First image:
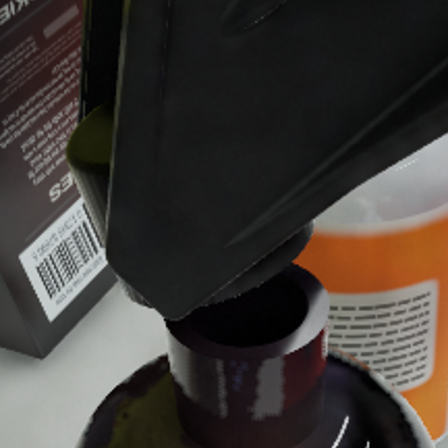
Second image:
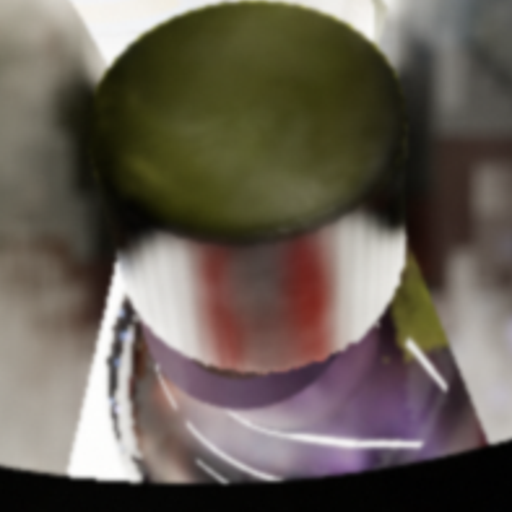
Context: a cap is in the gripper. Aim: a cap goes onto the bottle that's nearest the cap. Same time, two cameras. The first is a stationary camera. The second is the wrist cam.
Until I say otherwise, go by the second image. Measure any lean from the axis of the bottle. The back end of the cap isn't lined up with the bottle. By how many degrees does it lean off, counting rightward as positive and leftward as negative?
+11°
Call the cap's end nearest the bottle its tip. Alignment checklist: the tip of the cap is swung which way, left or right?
left
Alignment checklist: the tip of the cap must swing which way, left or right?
right
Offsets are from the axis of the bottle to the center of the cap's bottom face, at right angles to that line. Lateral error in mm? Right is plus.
3.4 mm
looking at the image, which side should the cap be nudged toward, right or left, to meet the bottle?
left
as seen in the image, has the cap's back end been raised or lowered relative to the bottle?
it's been raised.
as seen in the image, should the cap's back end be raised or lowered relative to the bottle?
it should be lowered.
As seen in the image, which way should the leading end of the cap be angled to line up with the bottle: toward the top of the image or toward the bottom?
top
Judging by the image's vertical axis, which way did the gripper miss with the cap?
Up
